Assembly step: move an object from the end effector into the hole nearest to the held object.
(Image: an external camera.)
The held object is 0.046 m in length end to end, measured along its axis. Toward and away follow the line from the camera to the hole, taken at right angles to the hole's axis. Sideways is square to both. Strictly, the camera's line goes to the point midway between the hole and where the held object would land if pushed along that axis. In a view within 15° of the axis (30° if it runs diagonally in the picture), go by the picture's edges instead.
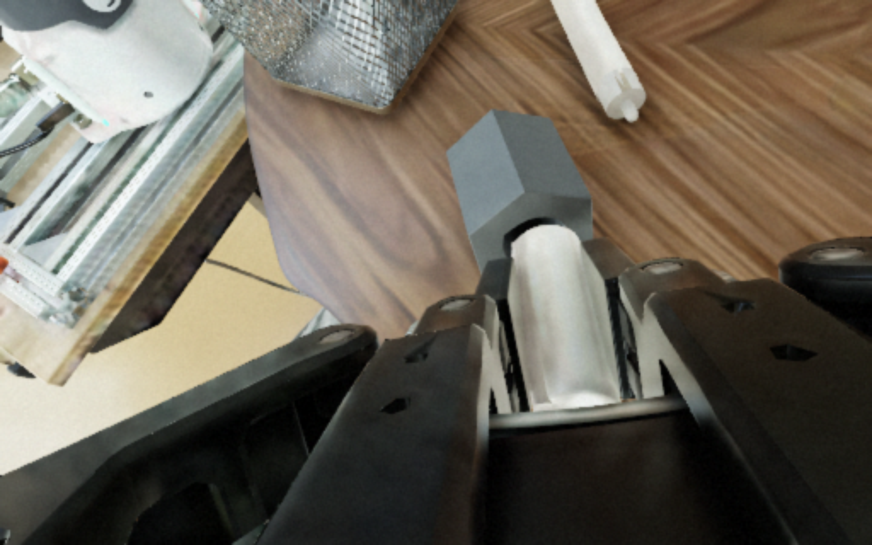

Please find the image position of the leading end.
(543, 246)

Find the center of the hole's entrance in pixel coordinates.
(533, 240)

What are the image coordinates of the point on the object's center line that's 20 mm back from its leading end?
(555, 308)

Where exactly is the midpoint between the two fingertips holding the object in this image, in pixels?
(554, 293)

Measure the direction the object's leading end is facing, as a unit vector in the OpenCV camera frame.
[0.01, -0.75, 0.66]

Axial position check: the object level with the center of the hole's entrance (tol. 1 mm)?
no

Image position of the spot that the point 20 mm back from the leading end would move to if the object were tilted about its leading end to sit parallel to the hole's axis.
(568, 308)

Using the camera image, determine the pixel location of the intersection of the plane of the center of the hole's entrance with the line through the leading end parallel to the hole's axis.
(531, 216)

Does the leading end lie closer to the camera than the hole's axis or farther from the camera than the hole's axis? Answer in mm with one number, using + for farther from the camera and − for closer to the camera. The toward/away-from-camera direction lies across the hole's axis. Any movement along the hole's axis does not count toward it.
-10

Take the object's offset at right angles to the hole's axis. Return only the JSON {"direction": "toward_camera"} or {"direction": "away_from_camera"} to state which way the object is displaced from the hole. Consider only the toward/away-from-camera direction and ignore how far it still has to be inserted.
{"direction": "toward_camera"}

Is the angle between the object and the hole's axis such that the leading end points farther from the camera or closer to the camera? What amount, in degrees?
4° farther

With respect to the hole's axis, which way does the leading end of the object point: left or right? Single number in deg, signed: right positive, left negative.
8
